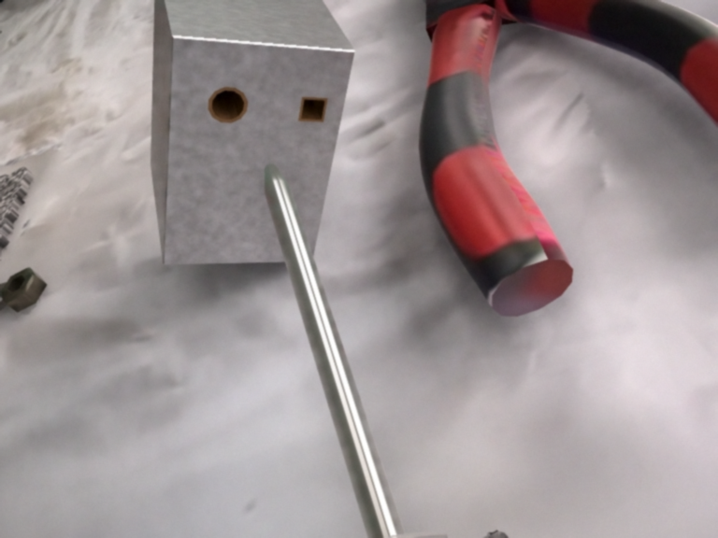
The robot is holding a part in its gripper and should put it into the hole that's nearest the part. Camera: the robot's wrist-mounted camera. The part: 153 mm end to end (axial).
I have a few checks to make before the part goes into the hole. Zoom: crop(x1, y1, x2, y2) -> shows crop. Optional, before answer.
crop(70, 60, 340, 330)
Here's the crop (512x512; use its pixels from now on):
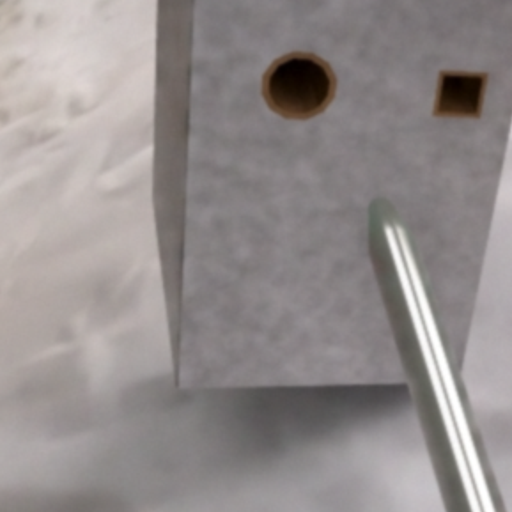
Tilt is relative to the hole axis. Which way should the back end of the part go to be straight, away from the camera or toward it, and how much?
Toward the camera, 10 degrees.
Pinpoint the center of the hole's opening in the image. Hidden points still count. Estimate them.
(299, 86)
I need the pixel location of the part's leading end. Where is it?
(379, 205)
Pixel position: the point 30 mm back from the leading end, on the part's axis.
(450, 430)
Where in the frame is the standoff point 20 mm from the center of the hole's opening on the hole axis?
(326, 175)
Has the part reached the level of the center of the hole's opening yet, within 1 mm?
No
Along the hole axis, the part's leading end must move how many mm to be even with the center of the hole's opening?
29 mm
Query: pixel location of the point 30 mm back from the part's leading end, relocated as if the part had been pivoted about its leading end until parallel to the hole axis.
(444, 391)
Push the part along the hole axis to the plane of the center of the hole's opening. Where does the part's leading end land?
(334, 75)
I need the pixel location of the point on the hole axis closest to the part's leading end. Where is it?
(339, 218)
